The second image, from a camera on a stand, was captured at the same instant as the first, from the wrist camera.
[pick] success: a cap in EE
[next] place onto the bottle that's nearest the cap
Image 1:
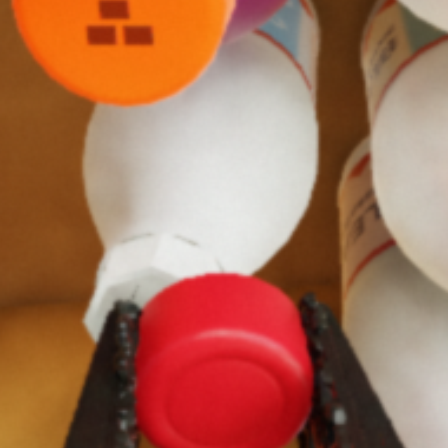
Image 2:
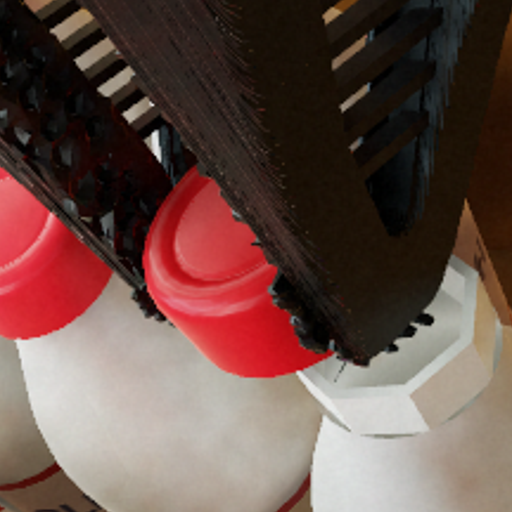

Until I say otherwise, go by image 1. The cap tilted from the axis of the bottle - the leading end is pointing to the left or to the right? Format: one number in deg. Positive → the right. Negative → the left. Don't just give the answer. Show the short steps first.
Leading end at x=217, y=345
10 mm back along its center line: x=221, y=386
If it were straight, that would be at x=211, y=385
The difference has a component of 10.8 px to the right
At about 6.43 px/mm, that's 10.8 / 6.43 = 1.7 mm
Its tail end leans asin(1.7 / 10) = 10° that way, so its leading end points to the left
Final answer: -10
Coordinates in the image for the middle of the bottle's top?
x=153, y=326
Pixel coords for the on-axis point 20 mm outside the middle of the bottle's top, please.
x=130, y=406
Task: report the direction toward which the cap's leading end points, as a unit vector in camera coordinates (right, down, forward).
[-0.07, -0.54, 0.84]
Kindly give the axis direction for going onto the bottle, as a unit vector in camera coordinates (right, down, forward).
[0.10, -0.52, 0.85]
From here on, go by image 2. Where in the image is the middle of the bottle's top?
x=377, y=316
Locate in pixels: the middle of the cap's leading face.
x=293, y=279
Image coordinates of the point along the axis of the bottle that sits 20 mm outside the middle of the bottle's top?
x=327, y=231
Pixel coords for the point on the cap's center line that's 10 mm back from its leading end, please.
x=255, y=235
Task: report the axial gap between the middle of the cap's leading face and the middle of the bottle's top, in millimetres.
3.1 mm
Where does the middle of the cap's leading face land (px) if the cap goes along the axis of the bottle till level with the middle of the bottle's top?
x=300, y=291
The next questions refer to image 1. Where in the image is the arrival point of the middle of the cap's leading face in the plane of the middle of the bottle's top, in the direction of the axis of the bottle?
x=219, y=334
